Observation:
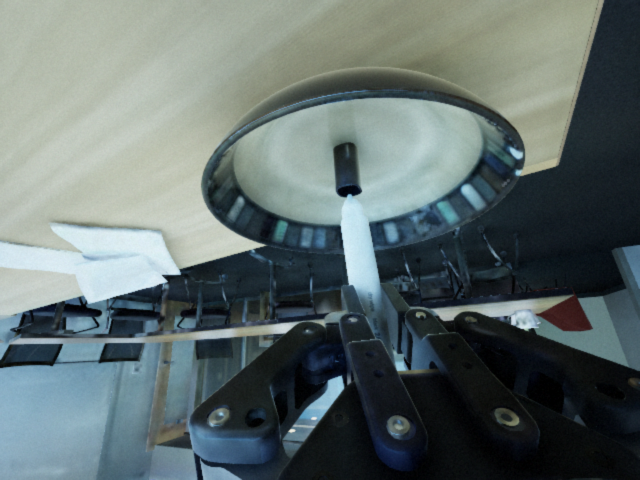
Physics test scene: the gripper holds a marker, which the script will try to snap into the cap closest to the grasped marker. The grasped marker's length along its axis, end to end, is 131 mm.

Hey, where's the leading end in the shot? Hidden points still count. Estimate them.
(349, 195)

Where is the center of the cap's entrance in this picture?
(348, 191)

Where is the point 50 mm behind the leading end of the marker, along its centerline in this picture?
(359, 255)

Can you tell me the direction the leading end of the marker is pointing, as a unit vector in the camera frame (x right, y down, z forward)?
[-0.07, -0.84, 0.54]

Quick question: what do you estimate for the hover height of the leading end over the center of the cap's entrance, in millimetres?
2.5 mm

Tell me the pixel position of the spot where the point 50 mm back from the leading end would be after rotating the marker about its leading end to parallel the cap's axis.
(355, 262)

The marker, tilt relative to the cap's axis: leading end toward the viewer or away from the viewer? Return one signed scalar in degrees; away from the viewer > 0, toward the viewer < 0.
12

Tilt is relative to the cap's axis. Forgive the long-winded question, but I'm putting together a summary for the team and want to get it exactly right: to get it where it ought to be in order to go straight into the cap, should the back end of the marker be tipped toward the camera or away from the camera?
Away

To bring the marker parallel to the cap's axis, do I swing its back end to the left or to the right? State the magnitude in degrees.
Left, 3 deg

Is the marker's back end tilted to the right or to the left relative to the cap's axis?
Right
